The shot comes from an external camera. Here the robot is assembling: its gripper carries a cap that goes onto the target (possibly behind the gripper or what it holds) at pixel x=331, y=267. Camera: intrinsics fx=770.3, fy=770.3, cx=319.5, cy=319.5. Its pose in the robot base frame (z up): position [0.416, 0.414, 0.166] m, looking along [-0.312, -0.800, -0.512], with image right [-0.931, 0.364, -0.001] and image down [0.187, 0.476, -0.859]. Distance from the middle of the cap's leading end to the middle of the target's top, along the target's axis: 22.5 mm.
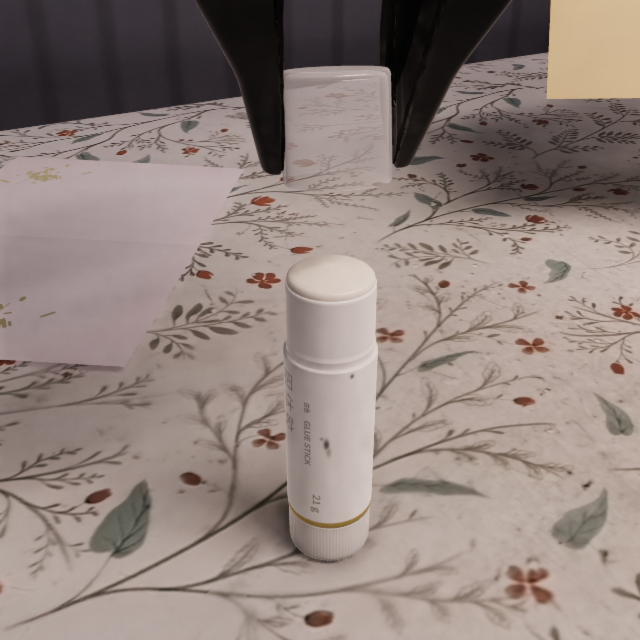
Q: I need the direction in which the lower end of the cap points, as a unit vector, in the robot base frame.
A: [0.03, 0.17, -0.99]
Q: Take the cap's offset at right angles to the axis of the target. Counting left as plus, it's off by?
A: -1.4 mm
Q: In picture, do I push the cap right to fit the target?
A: No
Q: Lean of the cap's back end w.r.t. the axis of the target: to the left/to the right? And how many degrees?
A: left, 2°
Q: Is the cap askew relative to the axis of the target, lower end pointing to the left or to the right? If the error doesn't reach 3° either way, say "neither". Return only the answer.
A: neither
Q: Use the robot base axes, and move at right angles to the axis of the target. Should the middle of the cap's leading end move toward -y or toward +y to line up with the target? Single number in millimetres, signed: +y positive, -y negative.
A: 0.3
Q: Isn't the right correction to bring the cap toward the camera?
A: Yes
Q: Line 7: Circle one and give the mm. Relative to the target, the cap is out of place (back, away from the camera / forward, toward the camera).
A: Back, away from the camera, 0.9 mm
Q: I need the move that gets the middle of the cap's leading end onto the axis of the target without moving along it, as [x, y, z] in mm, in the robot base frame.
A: [1.7, 0.3, 0.0]
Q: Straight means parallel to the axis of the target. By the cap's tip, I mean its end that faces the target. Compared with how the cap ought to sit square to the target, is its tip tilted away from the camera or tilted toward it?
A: Toward it
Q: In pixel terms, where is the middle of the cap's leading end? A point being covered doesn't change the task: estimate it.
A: (337, 180)
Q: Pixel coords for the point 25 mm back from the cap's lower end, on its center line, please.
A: (335, 70)
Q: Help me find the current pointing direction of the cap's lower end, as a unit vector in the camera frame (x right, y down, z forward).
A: [0.03, 0.93, 0.36]
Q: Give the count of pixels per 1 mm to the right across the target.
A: 4.0
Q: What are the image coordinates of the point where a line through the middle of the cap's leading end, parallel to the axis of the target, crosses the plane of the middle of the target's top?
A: (336, 265)
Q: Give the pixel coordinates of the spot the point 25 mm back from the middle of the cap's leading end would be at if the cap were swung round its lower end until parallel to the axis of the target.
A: (338, 73)
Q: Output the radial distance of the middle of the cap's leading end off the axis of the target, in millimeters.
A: 1.7 mm
